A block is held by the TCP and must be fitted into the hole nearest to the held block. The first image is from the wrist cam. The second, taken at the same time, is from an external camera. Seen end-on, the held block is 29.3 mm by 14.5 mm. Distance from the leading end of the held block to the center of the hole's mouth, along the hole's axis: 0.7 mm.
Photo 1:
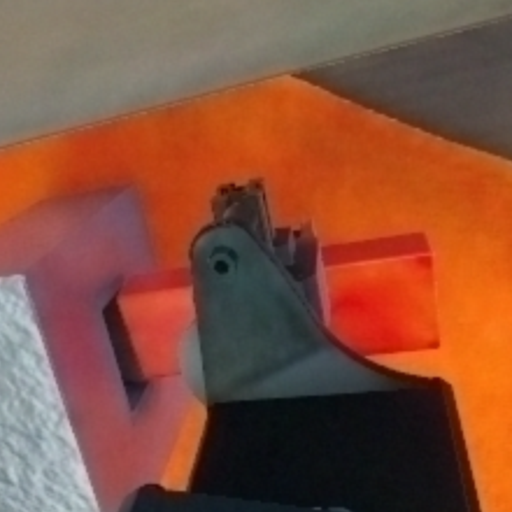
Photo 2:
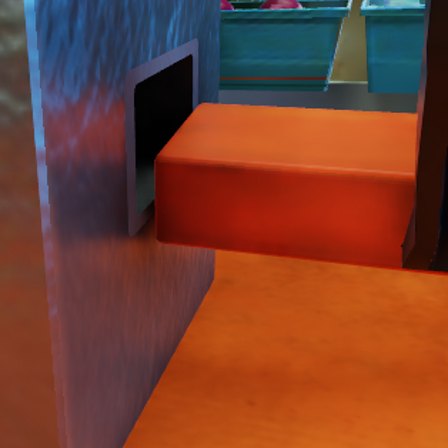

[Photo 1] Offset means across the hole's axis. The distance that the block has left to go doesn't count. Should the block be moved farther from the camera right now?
No
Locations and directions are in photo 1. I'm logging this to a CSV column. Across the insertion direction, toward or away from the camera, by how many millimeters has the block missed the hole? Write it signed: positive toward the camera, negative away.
-5
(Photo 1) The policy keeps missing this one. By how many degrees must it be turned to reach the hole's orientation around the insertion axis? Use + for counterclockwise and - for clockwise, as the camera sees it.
-5°
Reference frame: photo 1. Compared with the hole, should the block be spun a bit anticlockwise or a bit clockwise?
clockwise
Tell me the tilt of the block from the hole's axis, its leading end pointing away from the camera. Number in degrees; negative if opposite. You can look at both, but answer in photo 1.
-1
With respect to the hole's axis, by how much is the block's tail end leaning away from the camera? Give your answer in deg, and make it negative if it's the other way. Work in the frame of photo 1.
1
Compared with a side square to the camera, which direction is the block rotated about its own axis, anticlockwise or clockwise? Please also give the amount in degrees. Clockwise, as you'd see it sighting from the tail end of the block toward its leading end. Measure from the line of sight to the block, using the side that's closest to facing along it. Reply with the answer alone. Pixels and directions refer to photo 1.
anticlockwise, 28°
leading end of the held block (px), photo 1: (134, 327)
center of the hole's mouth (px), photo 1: (127, 348)
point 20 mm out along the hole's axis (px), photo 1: (191, 342)
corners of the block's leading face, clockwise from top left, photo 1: (127, 274), (152, 354), (141, 380), (113, 296)
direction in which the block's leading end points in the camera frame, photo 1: [-0.95, 0.13, 0.27]
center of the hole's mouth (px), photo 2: (167, 127)
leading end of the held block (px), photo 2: (177, 168)
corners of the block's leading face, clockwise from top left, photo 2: (198, 101), (196, 177), (153, 245), (151, 156)
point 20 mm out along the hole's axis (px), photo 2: (296, 132)
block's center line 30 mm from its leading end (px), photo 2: (366, 183)
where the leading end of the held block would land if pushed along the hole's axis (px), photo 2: (172, 168)
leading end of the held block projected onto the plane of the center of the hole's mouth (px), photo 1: (132, 327)
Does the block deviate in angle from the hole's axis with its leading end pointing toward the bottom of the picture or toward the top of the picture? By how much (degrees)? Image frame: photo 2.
up, 1°
